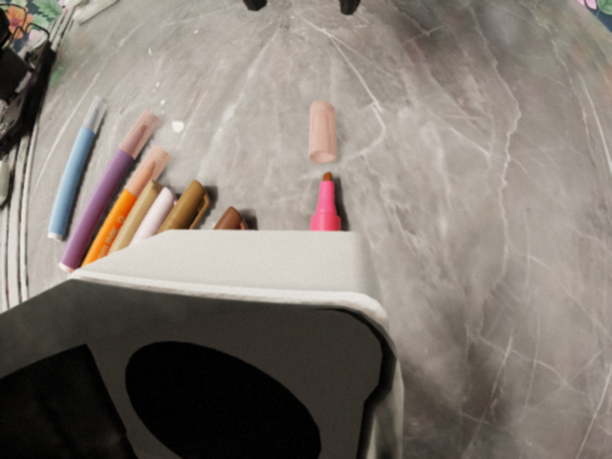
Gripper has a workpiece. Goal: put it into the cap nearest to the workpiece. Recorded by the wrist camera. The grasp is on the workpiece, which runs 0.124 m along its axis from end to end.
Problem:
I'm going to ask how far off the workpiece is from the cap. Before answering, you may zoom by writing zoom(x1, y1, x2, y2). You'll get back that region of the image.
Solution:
zoom(280, 120, 380, 220)
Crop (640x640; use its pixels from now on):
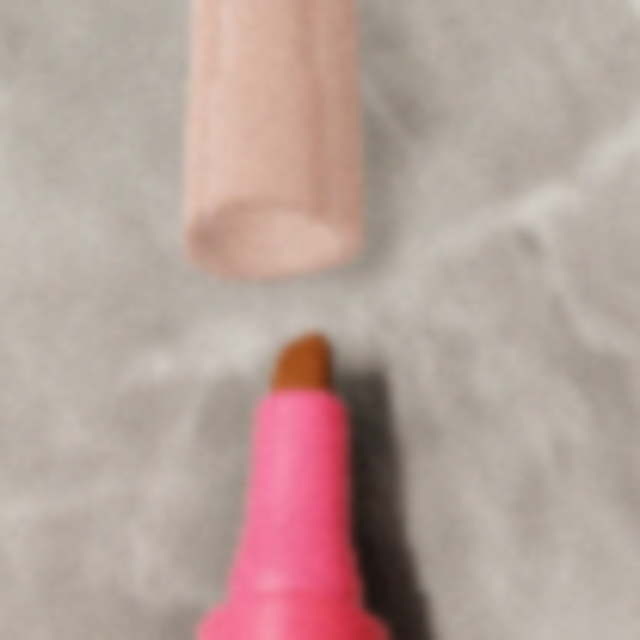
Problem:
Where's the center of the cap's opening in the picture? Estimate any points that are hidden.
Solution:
[267, 241]
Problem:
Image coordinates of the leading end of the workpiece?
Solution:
[310, 331]
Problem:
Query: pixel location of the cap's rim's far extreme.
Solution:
[268, 270]
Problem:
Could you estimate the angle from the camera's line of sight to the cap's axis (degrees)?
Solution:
61
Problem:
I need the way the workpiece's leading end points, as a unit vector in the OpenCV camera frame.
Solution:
[0.06, -0.96, 0.28]
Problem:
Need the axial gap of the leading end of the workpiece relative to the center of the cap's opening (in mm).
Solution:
8.6
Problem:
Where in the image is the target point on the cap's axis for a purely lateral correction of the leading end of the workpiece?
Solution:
[266, 329]
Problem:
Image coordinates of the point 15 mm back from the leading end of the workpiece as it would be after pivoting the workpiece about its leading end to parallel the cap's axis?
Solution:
[310, 494]
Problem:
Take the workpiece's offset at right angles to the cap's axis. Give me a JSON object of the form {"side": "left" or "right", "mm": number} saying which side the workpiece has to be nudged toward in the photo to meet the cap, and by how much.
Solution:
{"side": "left", "mm": 3.7}
